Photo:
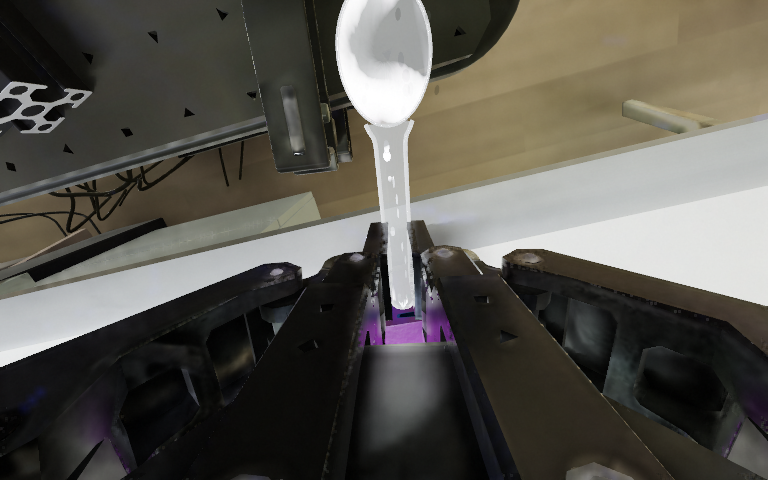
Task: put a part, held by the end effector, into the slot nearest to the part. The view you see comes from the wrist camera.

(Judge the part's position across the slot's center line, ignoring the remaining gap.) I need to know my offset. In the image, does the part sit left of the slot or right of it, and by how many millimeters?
Left of it, 3.4 mm
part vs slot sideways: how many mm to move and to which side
3.4 mm, right
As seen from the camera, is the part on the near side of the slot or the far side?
near
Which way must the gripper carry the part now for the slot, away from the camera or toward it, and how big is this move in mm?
Away from the camera, 1.6 mm.
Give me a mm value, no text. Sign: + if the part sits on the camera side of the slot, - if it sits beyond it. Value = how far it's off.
1.6
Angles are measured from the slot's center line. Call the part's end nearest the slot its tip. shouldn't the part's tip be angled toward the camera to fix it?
yes
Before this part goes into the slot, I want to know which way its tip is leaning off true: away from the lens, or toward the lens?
Away from the lens
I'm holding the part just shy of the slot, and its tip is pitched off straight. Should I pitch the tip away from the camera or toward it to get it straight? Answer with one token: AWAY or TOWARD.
TOWARD
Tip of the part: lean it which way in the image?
Right
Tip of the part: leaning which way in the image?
Left
